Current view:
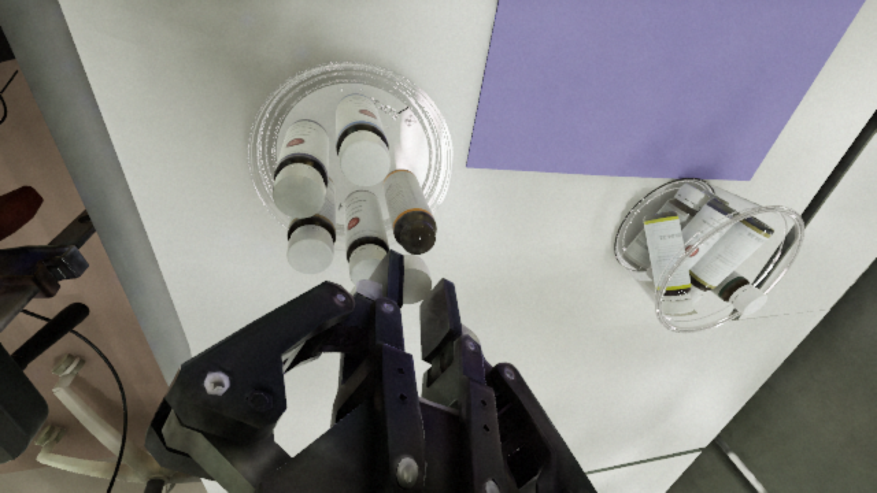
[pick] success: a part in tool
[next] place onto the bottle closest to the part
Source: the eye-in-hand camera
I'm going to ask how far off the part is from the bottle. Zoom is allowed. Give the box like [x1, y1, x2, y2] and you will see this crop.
[360, 200, 500, 340]
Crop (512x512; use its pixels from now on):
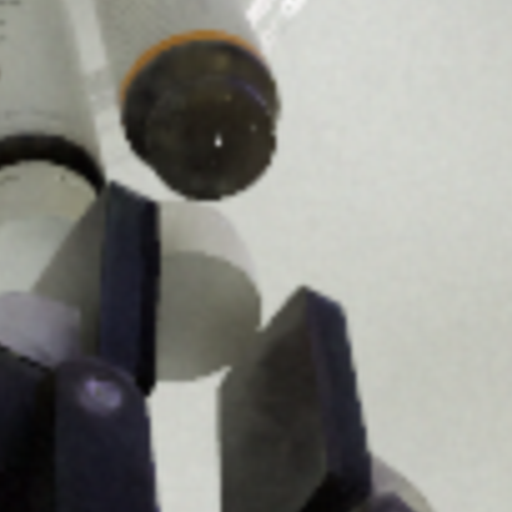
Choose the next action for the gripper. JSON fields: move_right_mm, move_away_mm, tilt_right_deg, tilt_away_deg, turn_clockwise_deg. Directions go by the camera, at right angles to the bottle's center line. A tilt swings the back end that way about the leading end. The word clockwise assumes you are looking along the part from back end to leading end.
{"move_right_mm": 10.2, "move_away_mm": -6.3, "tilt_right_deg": 1, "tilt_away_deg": 5, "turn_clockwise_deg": 0}
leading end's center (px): (171, 262)
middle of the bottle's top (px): (214, 149)
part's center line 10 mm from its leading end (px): (179, 304)
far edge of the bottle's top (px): (227, 198)
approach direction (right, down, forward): [-0.22, -0.56, 0.80]
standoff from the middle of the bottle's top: 14 mm
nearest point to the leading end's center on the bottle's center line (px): (233, 206)
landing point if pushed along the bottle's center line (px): (155, 203)
